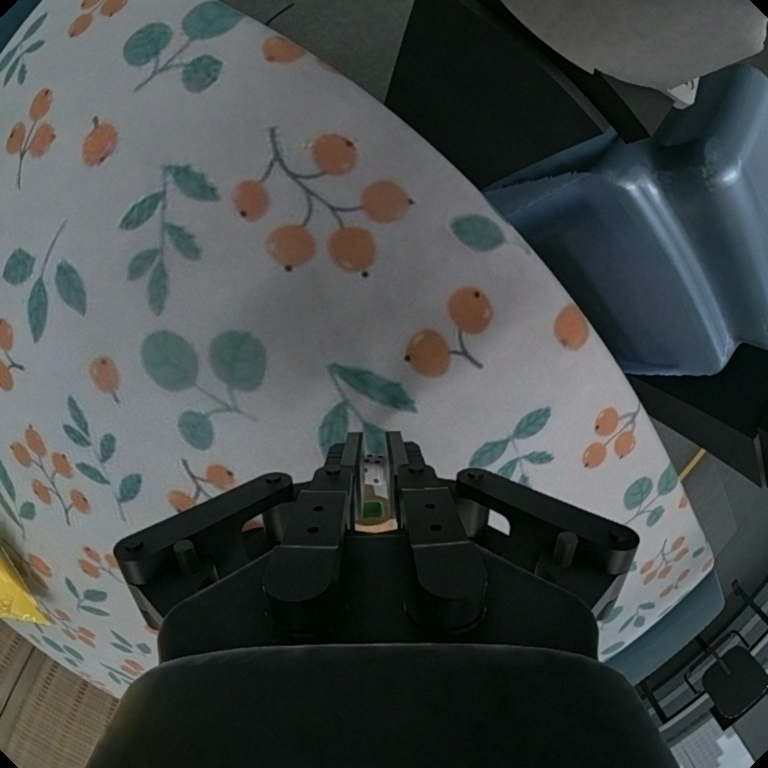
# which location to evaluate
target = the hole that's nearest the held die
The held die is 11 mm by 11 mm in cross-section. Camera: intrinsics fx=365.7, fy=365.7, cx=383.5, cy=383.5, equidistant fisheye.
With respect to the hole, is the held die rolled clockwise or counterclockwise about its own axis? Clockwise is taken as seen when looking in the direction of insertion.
clockwise
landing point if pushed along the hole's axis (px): (375, 506)
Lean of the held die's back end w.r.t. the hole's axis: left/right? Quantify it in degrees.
0 degrees
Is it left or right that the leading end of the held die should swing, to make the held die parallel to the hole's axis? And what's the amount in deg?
0 degrees
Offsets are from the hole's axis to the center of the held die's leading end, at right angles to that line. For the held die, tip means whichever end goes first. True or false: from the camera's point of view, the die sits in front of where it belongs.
False
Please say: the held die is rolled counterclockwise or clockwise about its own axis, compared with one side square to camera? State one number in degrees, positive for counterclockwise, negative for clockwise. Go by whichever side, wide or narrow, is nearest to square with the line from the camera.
-17
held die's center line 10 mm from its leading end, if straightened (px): (374, 461)
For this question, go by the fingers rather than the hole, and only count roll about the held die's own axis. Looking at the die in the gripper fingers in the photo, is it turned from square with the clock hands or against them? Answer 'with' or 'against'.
with
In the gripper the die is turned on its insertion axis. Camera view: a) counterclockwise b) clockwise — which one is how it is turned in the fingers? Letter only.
b
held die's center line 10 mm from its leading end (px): (373, 460)
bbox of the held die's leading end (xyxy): [359, 472, 388, 487]
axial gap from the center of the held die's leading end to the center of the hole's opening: 0.0153 m
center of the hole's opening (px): (369, 509)
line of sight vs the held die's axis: 58 degrees
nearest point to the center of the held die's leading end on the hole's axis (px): (368, 482)
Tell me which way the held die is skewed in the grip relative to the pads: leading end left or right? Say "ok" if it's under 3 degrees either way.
ok
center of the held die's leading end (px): (374, 479)
